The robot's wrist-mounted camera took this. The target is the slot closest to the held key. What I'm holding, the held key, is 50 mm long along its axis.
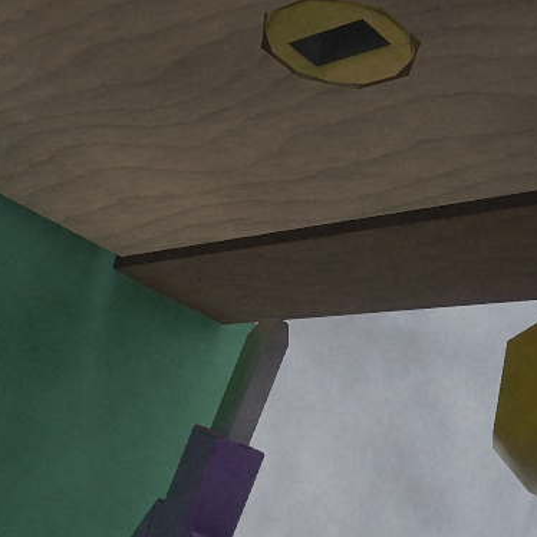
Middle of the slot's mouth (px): (338, 43)
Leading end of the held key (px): (275, 320)
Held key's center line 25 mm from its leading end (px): (198, 513)
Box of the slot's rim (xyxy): [296, 23, 385, 63]
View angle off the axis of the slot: 59°
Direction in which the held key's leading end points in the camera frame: [0.37, -0.93, 0.01]
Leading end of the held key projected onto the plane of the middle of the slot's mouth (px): (332, 63)
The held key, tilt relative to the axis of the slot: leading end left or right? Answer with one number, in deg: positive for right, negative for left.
9
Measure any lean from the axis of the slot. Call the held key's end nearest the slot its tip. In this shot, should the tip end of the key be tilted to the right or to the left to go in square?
It should be tilted to the left.
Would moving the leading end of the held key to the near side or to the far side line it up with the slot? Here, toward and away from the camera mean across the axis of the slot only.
Near side
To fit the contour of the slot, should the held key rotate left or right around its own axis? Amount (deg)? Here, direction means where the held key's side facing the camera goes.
Right, 30°
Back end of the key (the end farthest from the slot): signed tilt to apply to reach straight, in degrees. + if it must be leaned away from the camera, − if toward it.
-11°
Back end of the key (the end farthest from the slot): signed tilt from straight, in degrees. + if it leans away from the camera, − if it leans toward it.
11°
